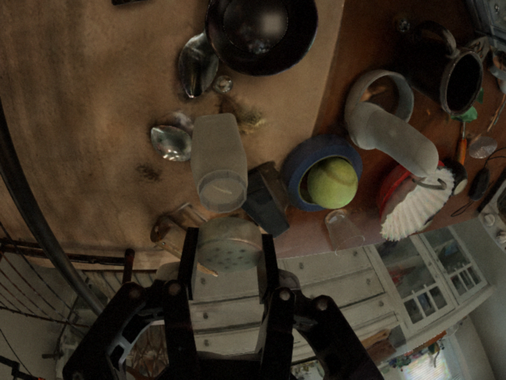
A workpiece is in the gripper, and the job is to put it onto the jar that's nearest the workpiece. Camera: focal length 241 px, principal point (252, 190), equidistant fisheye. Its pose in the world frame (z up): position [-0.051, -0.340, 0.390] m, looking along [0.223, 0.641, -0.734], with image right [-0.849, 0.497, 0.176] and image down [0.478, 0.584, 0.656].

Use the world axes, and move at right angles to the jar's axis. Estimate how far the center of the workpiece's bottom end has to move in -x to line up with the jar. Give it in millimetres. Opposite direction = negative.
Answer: -0.2

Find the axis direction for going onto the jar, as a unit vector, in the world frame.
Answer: [0.00, 0.00, -1.00]

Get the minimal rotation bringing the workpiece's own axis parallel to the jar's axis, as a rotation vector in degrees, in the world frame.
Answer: [-3, -7, 0]

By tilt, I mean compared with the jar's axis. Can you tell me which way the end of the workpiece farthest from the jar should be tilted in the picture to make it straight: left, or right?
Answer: Right

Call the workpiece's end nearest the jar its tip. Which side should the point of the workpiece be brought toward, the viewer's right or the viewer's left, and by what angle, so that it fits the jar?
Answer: The viewer's left, 7°

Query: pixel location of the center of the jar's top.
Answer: (223, 197)

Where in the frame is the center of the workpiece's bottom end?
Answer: (228, 236)

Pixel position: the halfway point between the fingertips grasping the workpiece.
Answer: (229, 240)

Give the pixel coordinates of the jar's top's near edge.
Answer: (220, 178)

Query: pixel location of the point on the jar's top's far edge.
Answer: (225, 213)

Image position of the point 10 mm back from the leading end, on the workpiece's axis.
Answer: (228, 250)

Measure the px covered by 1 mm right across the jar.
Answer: 1.4

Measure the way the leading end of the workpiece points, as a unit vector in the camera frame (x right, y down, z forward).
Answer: [-0.05, -0.68, 0.73]

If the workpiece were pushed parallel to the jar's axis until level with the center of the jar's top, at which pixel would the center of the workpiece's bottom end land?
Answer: (223, 196)

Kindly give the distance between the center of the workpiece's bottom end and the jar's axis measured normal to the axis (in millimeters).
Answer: 0.2 mm
